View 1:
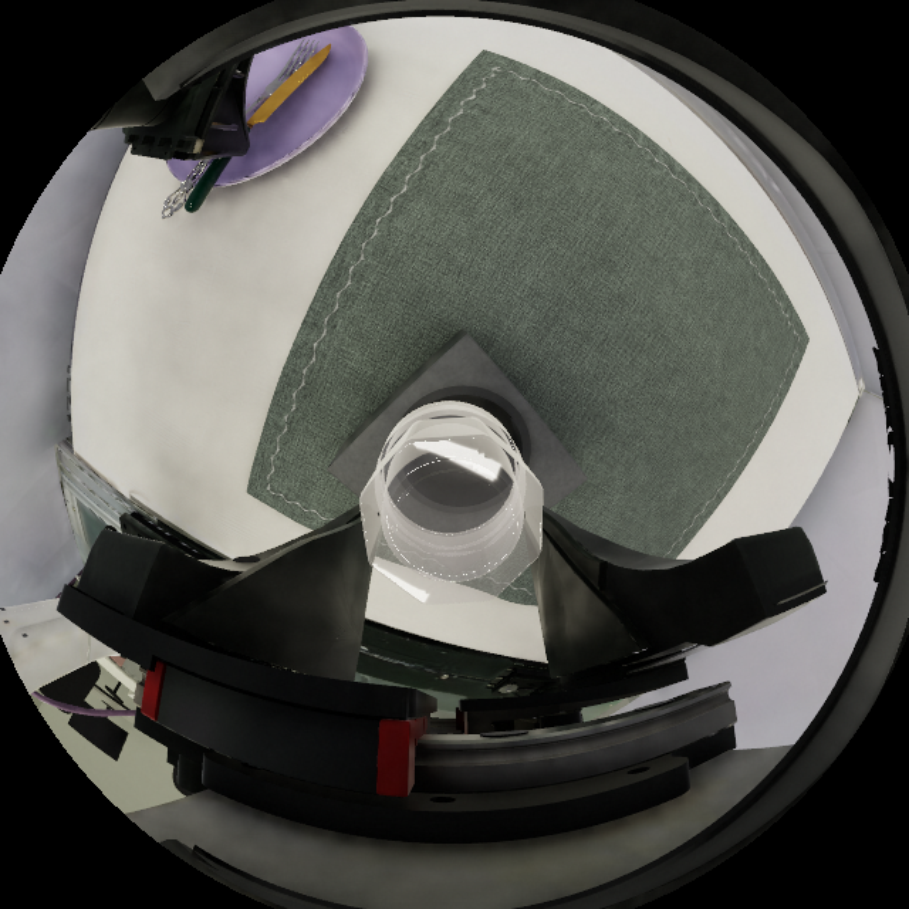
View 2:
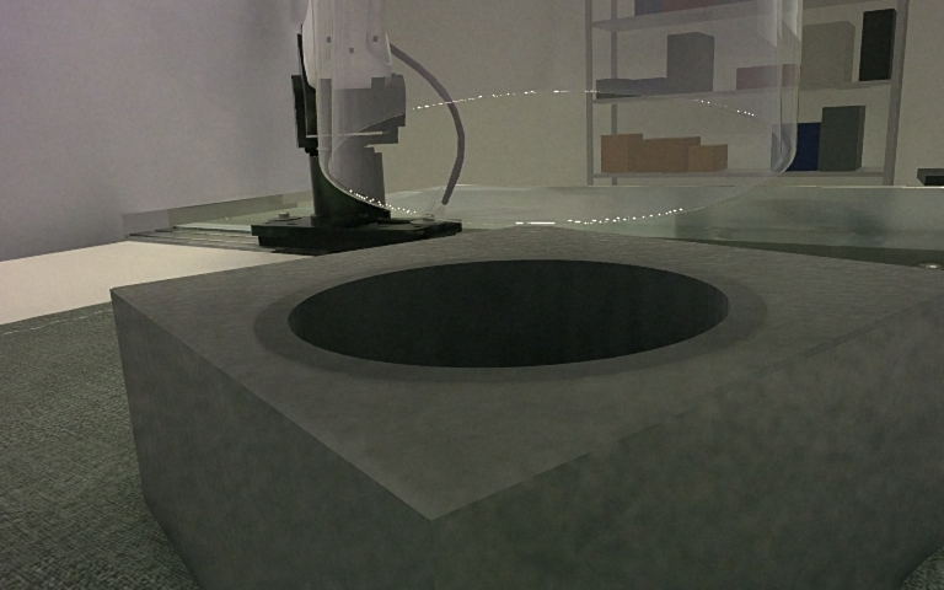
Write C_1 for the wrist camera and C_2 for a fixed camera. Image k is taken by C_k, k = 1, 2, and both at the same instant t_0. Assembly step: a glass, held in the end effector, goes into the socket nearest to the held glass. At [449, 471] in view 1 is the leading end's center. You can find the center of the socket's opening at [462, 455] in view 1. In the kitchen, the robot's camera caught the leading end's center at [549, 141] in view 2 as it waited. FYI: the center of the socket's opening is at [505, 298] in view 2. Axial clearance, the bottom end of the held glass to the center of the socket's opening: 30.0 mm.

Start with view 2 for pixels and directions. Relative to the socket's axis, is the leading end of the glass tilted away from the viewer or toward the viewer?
Away

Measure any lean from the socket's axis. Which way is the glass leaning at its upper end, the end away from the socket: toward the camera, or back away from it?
Toward the camera
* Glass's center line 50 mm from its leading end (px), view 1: [451, 495]
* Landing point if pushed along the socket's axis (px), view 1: [448, 450]
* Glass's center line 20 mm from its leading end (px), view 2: [548, 25]

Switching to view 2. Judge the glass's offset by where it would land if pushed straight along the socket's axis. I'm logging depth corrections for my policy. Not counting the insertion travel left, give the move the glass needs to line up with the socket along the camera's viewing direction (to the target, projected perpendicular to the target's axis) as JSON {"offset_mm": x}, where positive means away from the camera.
{"offset_mm": 3.4}
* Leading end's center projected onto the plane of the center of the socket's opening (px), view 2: [552, 300]
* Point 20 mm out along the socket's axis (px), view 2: [501, 196]

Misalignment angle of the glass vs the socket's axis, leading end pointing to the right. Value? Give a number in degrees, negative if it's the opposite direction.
0
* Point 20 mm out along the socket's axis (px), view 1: [463, 468]

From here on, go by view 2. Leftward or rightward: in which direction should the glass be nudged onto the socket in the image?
Leftward

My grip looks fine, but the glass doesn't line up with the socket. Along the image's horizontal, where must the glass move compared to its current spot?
To the left of it.

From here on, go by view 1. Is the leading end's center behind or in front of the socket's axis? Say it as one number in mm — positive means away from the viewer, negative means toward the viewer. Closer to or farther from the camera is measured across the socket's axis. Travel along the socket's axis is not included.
-4.1

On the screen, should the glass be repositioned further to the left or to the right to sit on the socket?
It should be repositioned further to the right.
